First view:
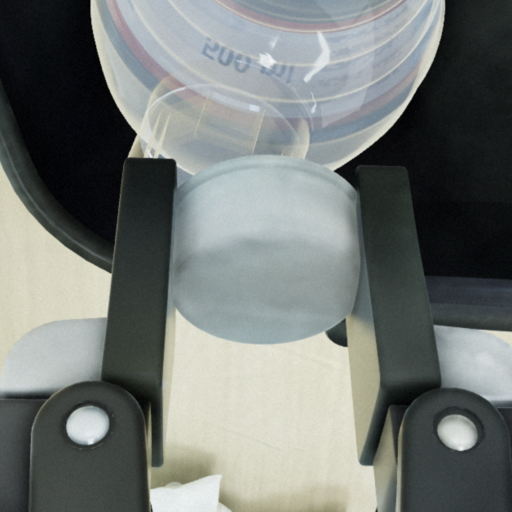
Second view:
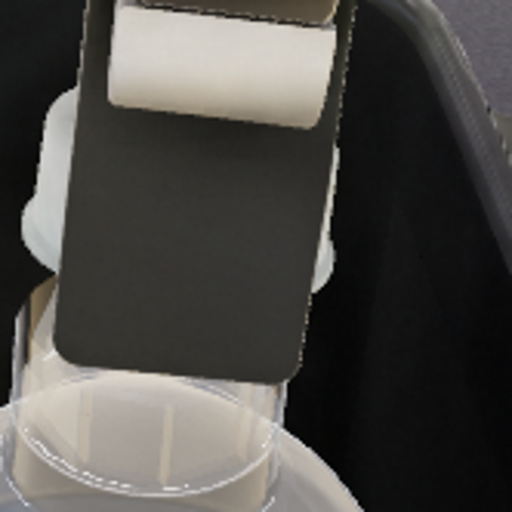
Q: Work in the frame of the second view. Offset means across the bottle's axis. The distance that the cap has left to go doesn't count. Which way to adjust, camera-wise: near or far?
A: Near.

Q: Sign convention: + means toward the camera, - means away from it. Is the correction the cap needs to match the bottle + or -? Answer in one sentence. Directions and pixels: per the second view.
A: The correction is +.

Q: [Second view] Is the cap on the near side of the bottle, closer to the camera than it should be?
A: No

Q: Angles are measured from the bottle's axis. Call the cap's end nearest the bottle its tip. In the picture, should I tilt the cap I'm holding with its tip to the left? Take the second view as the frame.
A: No

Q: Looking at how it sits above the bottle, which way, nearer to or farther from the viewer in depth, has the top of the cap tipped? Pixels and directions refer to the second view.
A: Away from the viewer

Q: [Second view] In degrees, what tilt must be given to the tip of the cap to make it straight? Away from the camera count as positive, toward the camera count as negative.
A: +12°

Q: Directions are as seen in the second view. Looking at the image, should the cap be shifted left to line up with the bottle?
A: Yes

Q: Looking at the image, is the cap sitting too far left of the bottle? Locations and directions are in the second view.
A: No
